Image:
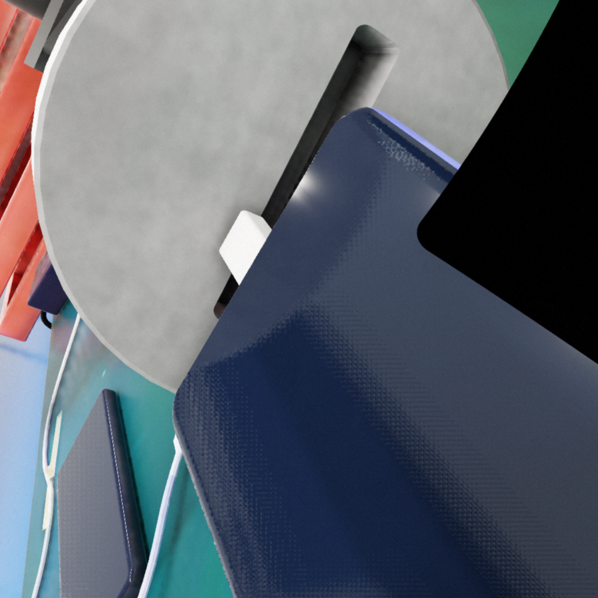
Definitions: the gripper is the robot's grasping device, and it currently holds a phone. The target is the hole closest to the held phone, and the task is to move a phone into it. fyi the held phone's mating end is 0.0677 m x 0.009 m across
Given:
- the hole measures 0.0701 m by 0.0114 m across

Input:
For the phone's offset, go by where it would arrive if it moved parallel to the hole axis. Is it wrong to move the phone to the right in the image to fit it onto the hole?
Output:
No
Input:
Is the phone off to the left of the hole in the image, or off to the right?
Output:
It's off to the left.
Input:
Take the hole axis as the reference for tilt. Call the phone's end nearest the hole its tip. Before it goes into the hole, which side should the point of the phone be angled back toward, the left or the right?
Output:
It should be angled back toward the right.
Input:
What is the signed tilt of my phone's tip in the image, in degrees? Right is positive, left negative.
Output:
-2°
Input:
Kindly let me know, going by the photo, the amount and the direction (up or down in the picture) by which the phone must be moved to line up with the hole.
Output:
Up, 9 mm
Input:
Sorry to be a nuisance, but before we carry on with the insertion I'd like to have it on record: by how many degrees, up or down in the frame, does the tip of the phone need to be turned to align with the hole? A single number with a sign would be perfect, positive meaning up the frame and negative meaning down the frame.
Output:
-14°
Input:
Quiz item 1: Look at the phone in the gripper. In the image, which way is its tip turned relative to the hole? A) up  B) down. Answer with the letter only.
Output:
A
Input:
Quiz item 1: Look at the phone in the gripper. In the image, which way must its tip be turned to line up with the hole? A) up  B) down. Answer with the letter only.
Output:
B
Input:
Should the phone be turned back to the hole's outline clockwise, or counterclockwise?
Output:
clockwise
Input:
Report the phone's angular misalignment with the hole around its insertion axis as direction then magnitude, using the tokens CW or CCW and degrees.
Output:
CCW 2
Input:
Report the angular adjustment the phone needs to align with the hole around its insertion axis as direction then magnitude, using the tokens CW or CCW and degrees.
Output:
CW 2
